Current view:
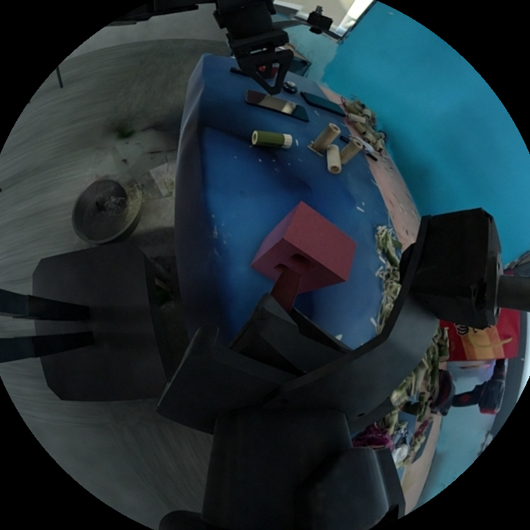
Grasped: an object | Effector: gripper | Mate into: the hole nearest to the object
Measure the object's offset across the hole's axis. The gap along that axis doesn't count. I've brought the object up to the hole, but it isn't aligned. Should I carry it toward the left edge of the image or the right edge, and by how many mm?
The right edge, 4.2 mm
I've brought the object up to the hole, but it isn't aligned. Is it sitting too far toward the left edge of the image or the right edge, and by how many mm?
The left edge, 4.2 mm
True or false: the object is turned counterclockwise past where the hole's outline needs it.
True
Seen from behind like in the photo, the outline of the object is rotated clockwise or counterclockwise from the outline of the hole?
counterclockwise
